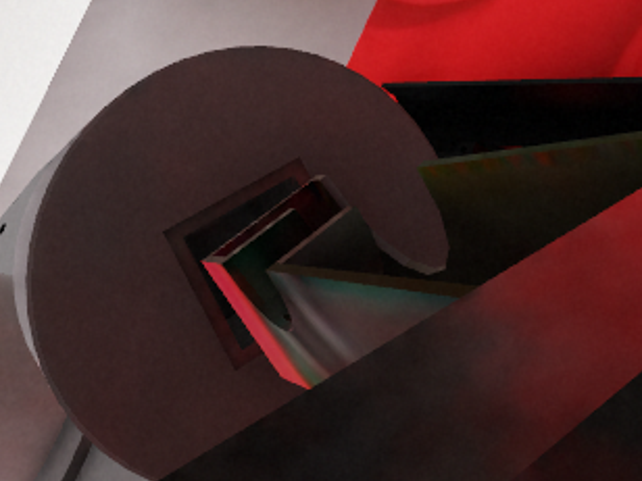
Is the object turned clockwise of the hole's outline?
No.
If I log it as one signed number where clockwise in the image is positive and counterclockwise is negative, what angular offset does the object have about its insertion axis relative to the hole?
-7.0°
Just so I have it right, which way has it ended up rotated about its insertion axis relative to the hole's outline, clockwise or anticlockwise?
Anticlockwise
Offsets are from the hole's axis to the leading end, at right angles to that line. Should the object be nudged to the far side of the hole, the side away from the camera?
Yes
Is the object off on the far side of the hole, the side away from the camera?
No
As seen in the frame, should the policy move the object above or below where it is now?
Above
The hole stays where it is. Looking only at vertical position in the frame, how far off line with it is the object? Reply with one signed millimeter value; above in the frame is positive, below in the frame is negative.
-2 mm
